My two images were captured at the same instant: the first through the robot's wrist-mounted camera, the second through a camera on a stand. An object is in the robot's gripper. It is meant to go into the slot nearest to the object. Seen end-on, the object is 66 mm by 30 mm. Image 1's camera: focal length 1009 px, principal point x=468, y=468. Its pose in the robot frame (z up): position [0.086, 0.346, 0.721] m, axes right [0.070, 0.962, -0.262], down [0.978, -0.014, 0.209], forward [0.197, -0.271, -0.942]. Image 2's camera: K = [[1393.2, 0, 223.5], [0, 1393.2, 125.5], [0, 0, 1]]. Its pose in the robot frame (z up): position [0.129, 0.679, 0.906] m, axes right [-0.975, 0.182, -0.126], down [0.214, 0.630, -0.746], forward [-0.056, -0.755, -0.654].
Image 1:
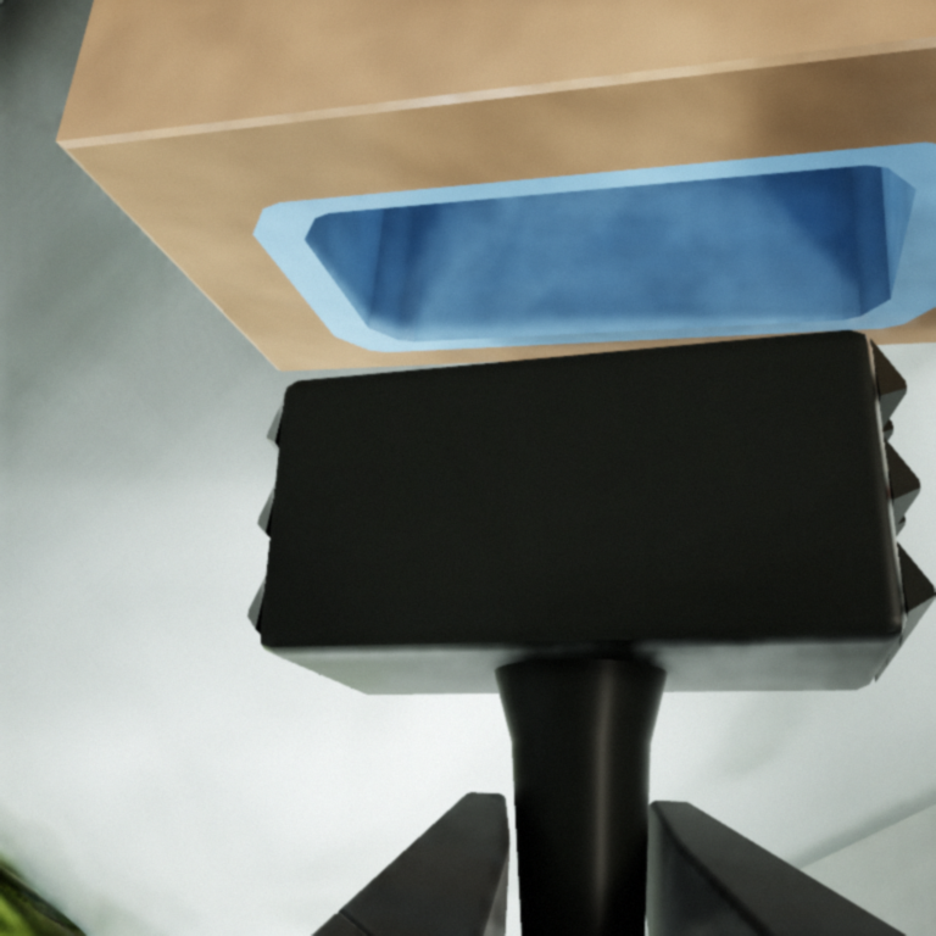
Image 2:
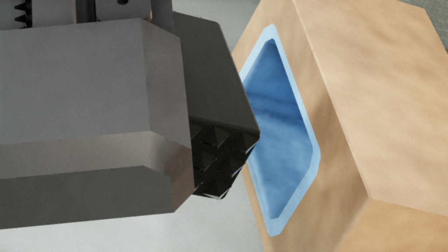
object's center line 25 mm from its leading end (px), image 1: x=579, y=626
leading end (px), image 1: x=577, y=408
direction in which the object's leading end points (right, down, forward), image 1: [0.03, -0.93, 0.36]
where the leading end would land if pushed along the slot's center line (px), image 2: x=271, y=121
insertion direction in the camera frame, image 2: [0.89, 0.22, 0.40]
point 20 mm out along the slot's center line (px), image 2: x=218, y=112
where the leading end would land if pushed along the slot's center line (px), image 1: x=584, y=267
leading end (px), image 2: x=222, y=108
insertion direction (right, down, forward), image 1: [0.08, -0.94, 0.34]
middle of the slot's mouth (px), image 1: x=599, y=269

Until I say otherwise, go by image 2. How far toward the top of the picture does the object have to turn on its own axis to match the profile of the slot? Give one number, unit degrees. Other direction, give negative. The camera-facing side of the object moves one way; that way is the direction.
0.3

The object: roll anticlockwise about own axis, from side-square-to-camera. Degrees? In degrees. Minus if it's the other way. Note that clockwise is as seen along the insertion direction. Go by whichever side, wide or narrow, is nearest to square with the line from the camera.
-35.0

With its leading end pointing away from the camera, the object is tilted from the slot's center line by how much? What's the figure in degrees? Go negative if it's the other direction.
2.5
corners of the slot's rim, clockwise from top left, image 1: x=287, y=216, x=923, y=160, x=886, y=318, x=379, y=343
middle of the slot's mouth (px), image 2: x=271, y=126
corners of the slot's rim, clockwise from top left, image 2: x=271, y=31, x=316, y=156, x=271, y=227, x=233, y=99

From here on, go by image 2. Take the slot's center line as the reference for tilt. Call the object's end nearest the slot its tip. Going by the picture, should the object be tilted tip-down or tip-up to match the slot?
tip-down

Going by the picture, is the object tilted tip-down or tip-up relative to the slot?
tip-up
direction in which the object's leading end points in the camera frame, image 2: [0.88, 0.19, 0.44]

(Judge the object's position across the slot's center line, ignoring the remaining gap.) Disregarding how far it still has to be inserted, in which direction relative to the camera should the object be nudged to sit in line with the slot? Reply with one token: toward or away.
toward

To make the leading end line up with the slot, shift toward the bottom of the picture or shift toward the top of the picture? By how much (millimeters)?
down, 1 mm

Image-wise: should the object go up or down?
Down
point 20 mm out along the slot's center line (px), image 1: x=592, y=422
